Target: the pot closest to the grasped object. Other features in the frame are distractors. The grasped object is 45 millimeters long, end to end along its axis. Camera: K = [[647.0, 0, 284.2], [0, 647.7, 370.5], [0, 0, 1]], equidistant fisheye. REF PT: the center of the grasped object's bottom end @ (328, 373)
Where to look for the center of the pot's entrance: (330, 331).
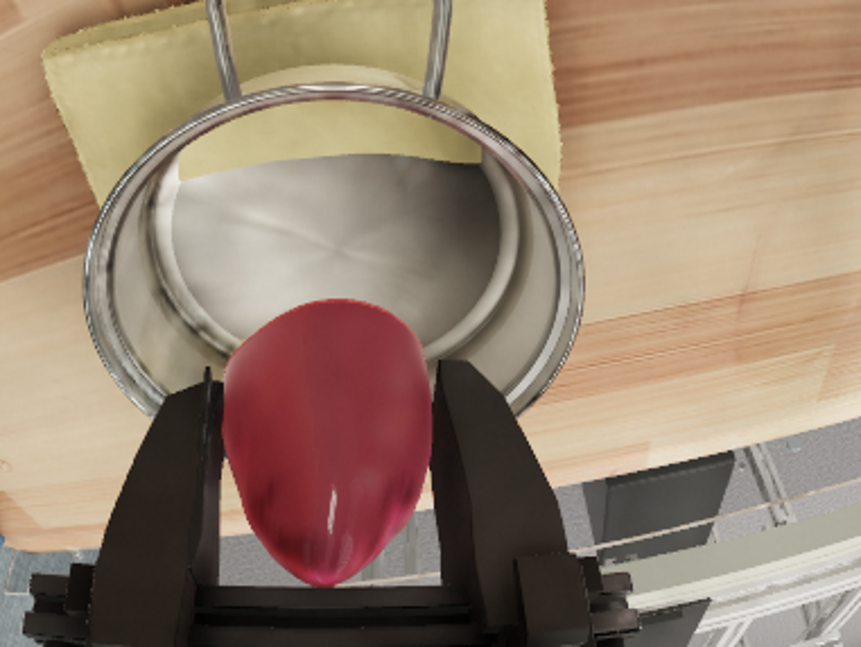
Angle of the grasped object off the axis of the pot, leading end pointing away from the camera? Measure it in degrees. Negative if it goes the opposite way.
-7.4

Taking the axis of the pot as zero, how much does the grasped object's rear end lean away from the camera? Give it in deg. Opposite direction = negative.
7.4

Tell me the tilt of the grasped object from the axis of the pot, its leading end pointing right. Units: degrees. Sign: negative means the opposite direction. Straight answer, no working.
-3.4

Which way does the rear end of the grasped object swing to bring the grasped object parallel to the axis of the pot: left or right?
Left

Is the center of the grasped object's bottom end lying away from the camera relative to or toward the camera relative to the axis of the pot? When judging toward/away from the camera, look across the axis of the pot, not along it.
Away

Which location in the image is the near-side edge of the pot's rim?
(336, 90)

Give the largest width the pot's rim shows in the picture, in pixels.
486 px

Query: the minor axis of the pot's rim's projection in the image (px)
383 px

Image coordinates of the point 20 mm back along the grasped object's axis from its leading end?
(331, 461)

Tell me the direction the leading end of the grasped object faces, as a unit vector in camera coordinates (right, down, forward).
[0.01, -0.80, 0.60]

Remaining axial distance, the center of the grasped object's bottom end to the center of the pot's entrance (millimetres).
3.9 mm

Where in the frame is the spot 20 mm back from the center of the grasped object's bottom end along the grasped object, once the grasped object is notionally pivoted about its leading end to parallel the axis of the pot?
(325, 453)

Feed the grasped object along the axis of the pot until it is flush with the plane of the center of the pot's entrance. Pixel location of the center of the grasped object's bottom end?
(329, 359)
